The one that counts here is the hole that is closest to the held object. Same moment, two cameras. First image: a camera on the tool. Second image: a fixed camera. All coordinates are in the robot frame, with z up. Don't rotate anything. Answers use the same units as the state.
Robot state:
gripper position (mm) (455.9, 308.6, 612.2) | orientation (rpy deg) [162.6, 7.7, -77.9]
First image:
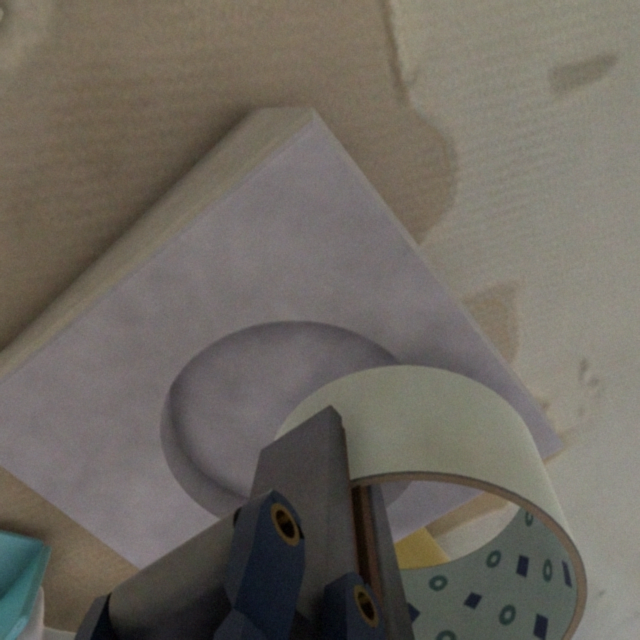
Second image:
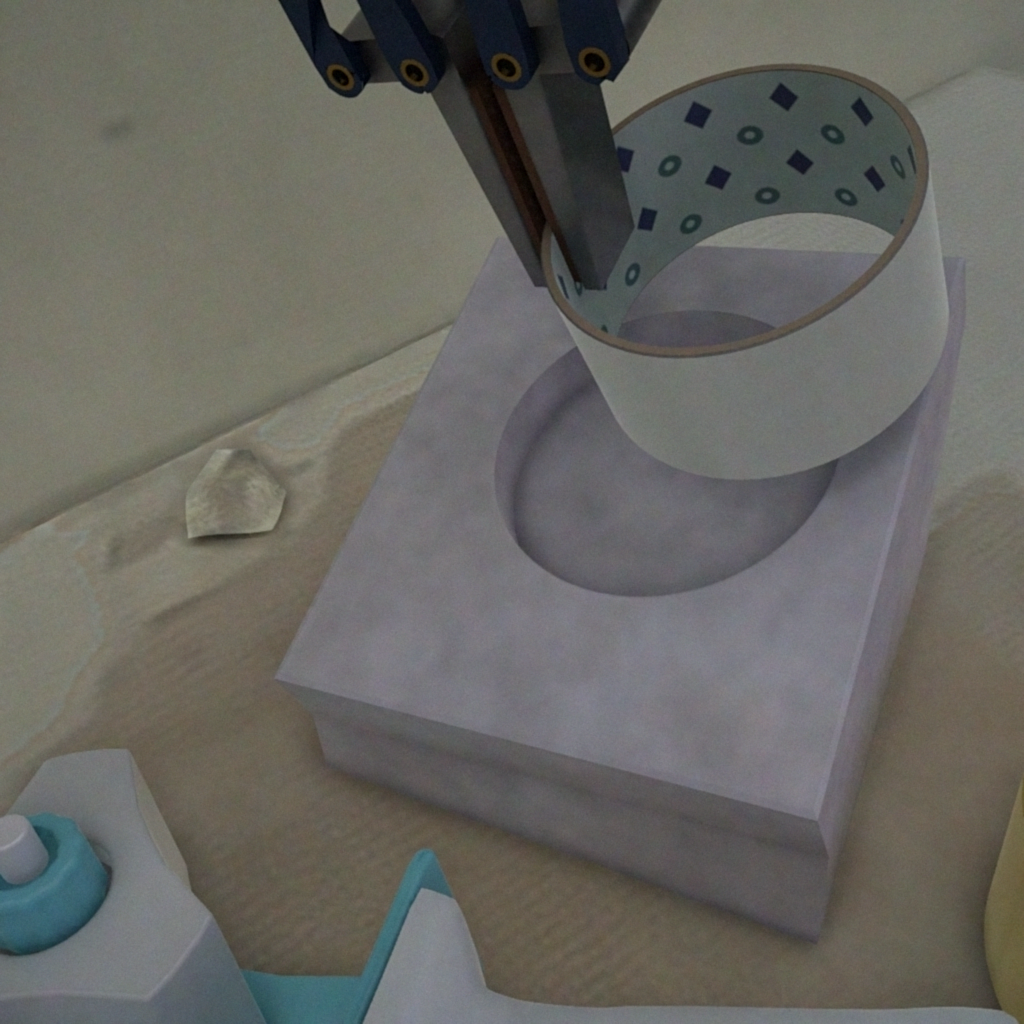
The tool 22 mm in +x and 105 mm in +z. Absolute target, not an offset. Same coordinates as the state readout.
(477.9, 308.6, 717.2)
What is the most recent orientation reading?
[162.6, 7.7, -77.9]
